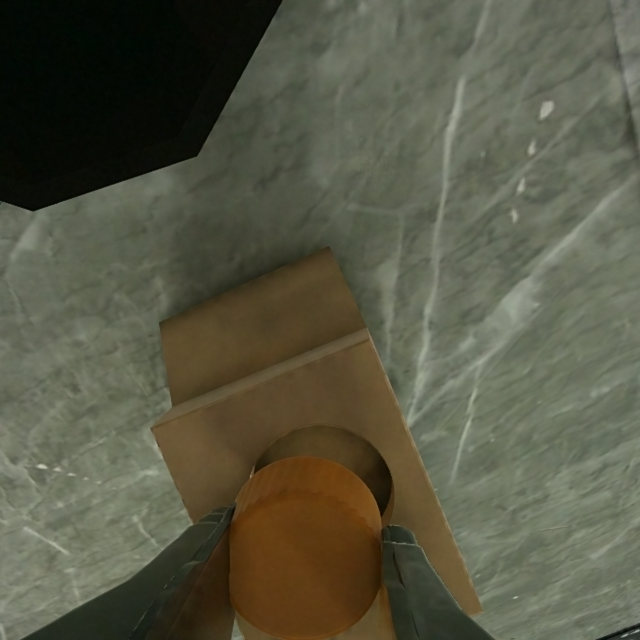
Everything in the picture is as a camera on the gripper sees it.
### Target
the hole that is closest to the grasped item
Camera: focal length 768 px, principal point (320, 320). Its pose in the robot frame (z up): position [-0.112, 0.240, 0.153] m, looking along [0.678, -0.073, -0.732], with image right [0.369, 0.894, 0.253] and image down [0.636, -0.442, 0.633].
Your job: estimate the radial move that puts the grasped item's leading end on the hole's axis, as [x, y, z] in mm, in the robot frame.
[-1.0, 3.4, -0.8]
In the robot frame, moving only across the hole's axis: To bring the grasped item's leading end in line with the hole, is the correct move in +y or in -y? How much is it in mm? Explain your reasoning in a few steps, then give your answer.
Move right ≈ 2.2 mm, along [0.43, 0.84, 0.34]
Move away from the camera ≈ -2.9 mm, along [0.65, -0.55, 0.52]
y: 2.2 × 0.84 + -2.9 × -0.55 = 3.4 mm
=> 3.4 mm +y
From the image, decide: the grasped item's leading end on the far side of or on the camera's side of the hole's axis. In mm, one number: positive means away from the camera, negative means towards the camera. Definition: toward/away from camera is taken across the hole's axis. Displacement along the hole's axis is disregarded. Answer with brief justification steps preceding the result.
Leading end at (305, 528), hole at (320, 496)
Gap along the axis ≈ 10.4 mm
Pushed straight in, it lands at (308, 509)
Its miss has a component of 14.3 px away from the camera
Scale that way ≈ 4.87 px/mm
Offset = 14.3 / 4.87 = 2.9 mm
=> 2.9
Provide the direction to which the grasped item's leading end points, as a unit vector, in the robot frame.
[0.57, 0.04, -0.82]
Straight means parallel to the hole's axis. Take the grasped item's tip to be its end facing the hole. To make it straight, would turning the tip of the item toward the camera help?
No
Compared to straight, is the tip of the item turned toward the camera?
Yes
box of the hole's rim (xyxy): [248, 424, 394, 566]
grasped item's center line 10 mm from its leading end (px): (302, 554)
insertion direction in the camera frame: [0.03, -0.10, 0.99]
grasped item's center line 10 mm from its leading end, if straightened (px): (302, 549)
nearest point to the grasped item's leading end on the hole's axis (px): (319, 514)
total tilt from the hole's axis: 5 degrees
